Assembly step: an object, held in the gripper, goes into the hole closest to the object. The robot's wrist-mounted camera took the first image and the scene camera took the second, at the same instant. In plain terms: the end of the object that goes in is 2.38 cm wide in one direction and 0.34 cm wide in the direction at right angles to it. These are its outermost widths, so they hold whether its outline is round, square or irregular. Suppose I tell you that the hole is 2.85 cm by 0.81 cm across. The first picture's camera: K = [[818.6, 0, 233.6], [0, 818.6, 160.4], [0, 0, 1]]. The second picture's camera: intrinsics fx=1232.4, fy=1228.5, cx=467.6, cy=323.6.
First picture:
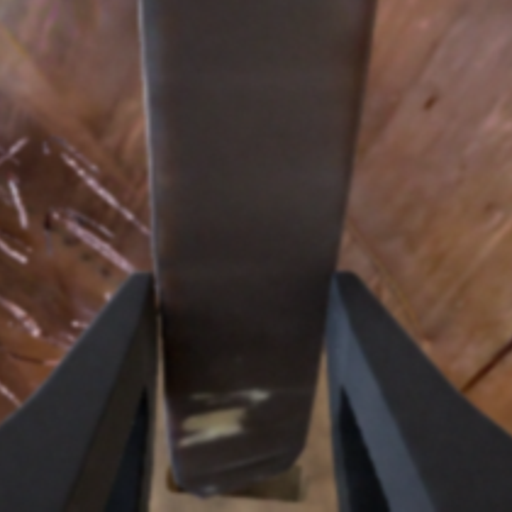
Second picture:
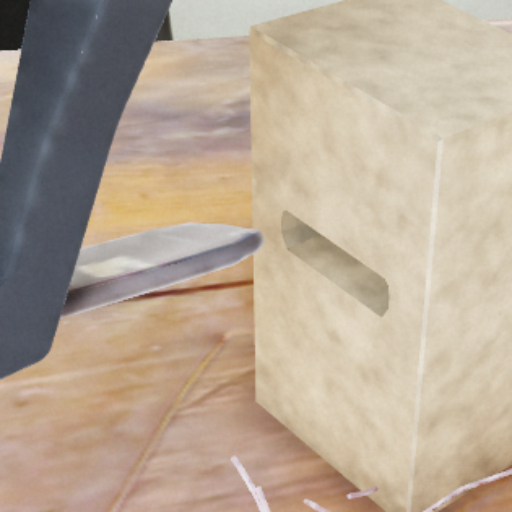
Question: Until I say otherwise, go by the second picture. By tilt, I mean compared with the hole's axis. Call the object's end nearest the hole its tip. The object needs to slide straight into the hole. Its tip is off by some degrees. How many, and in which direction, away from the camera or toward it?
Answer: 4 degrees, away from the camera.

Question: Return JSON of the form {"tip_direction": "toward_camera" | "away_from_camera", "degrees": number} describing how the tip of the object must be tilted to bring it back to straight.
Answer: {"tip_direction": "toward_camera", "degrees": 4}

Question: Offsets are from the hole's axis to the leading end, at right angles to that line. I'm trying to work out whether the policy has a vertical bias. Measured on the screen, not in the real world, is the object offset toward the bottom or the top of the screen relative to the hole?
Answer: Top

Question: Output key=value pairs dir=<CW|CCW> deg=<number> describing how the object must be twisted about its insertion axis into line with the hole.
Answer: dir=CW deg=21

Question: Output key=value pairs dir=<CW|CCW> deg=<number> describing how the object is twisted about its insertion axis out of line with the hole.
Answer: dir=CCW deg=21

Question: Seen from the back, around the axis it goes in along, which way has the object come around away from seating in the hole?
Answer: Counterclockwise

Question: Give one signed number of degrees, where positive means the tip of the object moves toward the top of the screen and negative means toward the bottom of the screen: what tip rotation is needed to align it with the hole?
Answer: 5

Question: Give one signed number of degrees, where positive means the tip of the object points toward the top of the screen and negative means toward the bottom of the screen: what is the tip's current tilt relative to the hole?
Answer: -5

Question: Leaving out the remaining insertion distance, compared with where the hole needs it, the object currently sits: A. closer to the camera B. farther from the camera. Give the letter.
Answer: A
